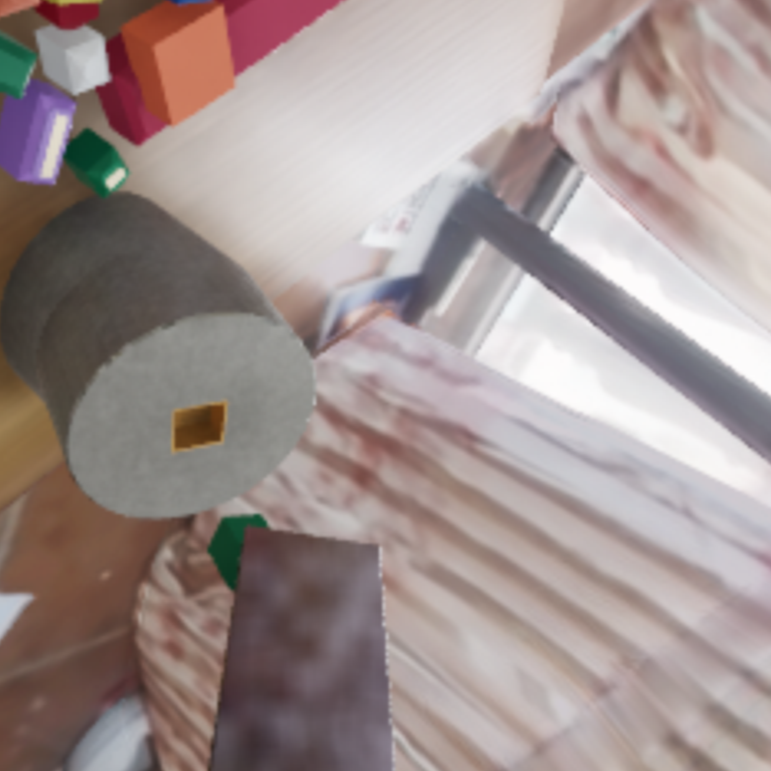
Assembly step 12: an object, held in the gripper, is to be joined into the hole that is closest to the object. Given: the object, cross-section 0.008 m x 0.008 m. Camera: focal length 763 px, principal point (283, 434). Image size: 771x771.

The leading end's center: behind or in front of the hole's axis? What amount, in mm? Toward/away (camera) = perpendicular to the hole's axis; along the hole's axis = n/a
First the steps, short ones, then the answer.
Leading end at (234, 532), hole at (199, 426)
Gap along the axis ≈ 32.3 mm
Pushed straight in, it lands at (173, 414)
Its miss has a component of 22.2 px toward the viewer
Scale that way ≈ 3.44 px/mm
Offset = 22.2 / 3.44 = 6.5 mm
Answer: In front, 6.5 mm
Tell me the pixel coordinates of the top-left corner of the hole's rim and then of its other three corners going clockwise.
(175, 411), (225, 402), (221, 441), (173, 450)
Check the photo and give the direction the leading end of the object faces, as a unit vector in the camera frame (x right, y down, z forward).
[-0.47, -0.61, 0.64]
